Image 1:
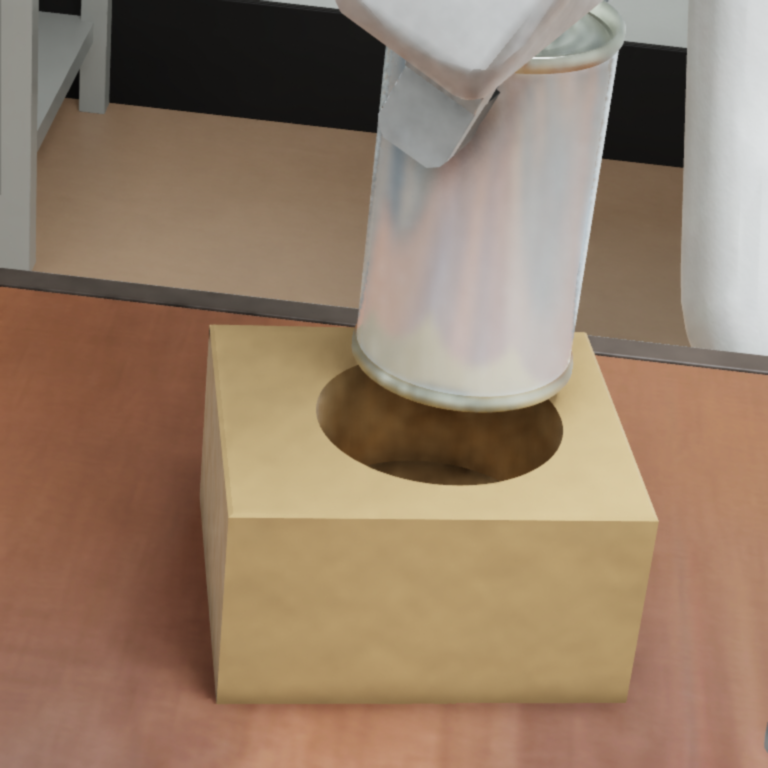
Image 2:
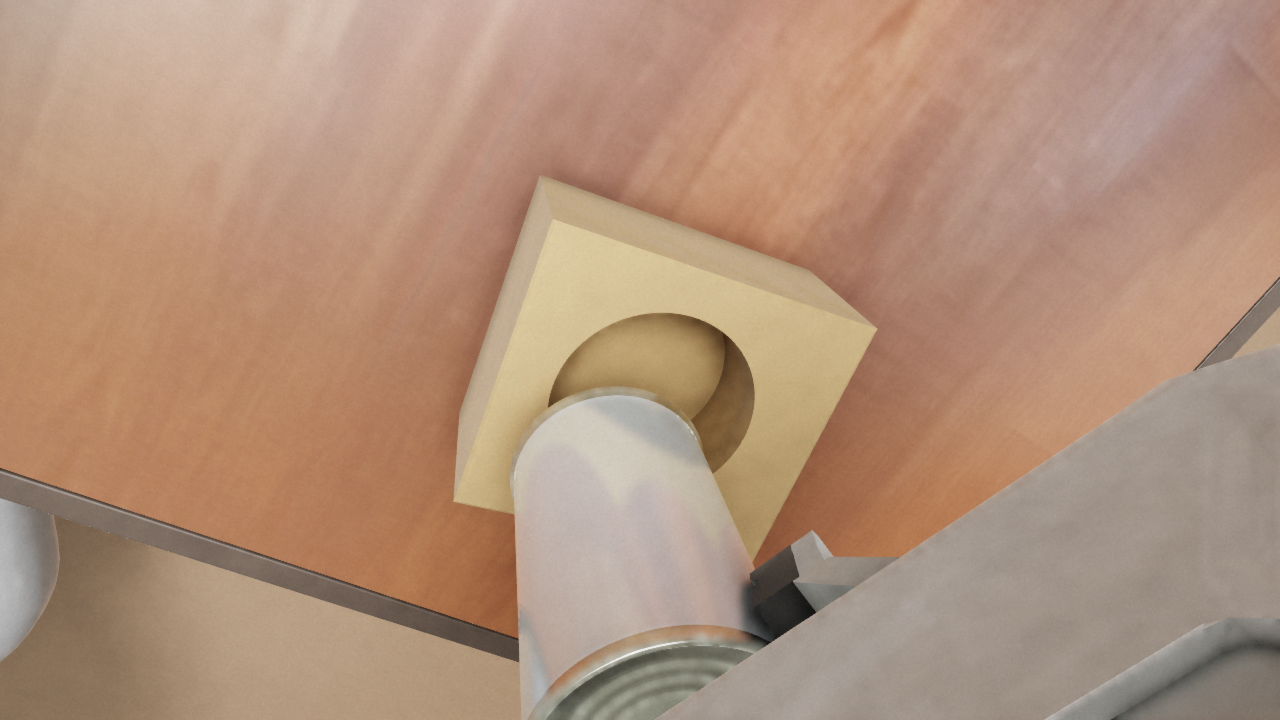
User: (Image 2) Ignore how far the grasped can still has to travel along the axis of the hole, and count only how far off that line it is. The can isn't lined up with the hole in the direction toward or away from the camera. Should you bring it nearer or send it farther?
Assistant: Nearer
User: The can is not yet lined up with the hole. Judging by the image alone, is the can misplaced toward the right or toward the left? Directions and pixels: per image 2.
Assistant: Toward the left
